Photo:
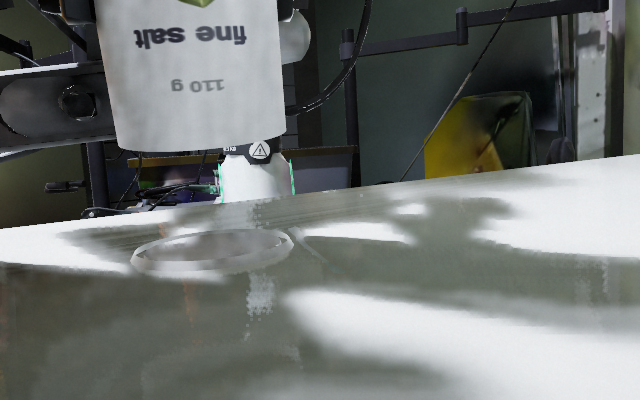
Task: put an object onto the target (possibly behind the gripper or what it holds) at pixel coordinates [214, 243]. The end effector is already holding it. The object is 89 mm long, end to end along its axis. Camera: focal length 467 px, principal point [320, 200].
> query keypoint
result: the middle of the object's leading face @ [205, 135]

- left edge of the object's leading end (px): [119, 143]
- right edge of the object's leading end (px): [285, 128]
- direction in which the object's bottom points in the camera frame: [0.05, 0.95, 0.29]
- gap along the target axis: 27.5 mm
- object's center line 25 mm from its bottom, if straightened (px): [196, 31]
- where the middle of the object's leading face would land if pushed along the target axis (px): [214, 243]
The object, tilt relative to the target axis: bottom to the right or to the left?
right
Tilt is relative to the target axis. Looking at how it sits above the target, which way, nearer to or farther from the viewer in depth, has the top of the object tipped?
Toward the viewer
